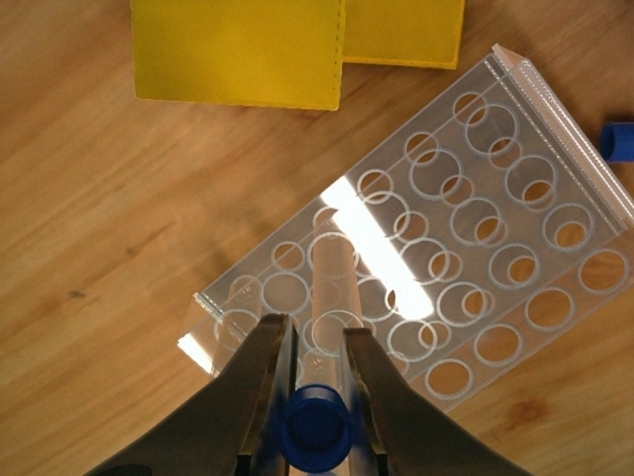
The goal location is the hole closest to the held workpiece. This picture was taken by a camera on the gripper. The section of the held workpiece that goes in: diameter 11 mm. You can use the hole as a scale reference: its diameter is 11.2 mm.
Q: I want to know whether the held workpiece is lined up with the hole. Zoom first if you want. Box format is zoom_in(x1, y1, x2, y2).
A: zoom_in(220, 236, 460, 476)
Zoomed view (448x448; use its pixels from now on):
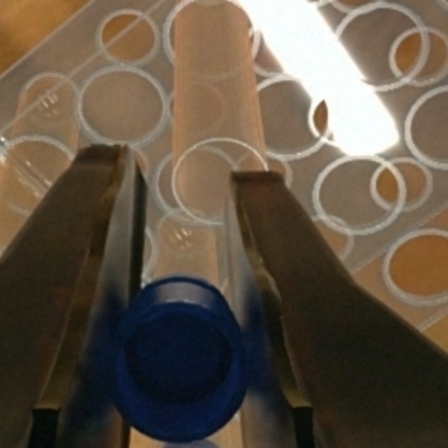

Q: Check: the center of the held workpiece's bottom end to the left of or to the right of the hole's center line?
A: Left

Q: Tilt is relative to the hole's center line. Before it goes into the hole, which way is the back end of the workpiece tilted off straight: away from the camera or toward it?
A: The back end is tilted 21° toward the camera.

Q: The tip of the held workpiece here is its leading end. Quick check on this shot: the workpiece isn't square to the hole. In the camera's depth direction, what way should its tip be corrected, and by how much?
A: Toward the camera, 21°
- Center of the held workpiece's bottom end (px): (180, 322)
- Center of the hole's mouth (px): (220, 181)
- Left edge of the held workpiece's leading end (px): (126, 323)
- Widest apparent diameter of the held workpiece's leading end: 107 px
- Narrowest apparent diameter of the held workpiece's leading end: 105 px
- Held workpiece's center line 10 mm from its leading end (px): (178, 351)
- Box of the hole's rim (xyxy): [174, 140, 266, 221]
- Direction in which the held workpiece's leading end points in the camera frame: [0.01, -0.03, 1.00]
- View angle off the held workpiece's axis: 15°

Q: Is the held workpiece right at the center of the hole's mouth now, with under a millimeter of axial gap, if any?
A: No
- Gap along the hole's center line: 28 mm
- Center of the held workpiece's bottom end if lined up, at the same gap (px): (226, 321)
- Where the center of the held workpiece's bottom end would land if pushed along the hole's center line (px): (181, 182)
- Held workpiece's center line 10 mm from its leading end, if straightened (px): (179, 386)
